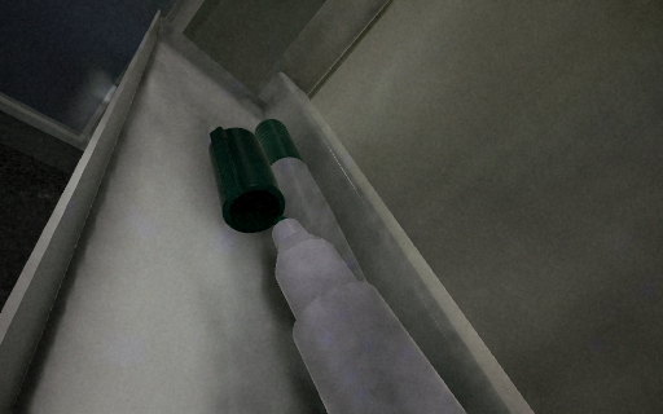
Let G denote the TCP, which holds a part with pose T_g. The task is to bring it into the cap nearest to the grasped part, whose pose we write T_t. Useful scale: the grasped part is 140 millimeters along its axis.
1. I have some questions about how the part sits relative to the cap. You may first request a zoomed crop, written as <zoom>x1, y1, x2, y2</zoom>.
<zoom>170, 130, 420, 380</zoom>
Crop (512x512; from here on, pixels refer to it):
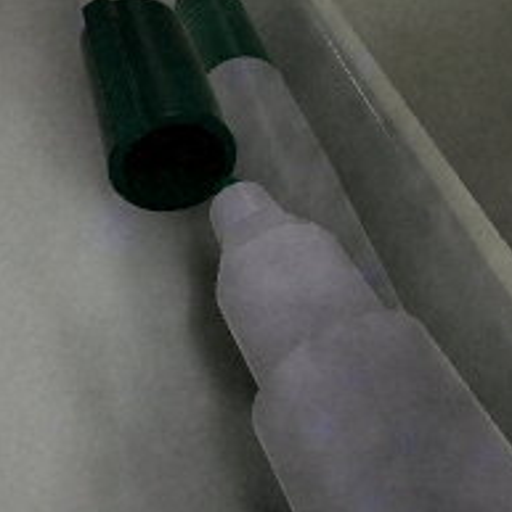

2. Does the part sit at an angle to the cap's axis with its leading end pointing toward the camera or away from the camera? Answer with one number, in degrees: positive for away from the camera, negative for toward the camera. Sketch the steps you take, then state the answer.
Leading end at (225, 184)
30 mm back along its center line: (341, 379)
If it were straight, that would be at (310, 397)
The difference has a component of 3.3 px toward the camera
At about 5.74 px/mm, that's 3.3 / 5.74 = 0.6 mm
Its tail end leans asin(0.6 / 30) = 1° that way, so its leading end points away from the camera
Final answer: 1

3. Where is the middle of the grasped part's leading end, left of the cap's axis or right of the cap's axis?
Right

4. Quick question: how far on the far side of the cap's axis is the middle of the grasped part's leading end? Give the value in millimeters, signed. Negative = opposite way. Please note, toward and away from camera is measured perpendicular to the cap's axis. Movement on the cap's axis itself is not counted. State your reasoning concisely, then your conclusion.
Leading end at (225, 184), cap at (175, 165)
Gap along the axis ≈ 13.0 mm
Pushed straight in, it lands at (200, 120)
Its miss has a component of 34.1 px toward the camera
Scale that way ≈ 5.82 px/mm
Offset = 34.1 / 5.82 = 5.9 mm
Final answer: -5.9

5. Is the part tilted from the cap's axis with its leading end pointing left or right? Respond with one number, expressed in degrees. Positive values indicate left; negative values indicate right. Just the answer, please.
6

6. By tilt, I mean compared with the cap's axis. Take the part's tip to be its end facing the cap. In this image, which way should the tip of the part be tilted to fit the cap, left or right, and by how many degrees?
Right, 6 degrees
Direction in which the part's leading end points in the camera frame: [-0.45, -0.56, 0.70]
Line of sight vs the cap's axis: 41 deg
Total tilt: 6 deg
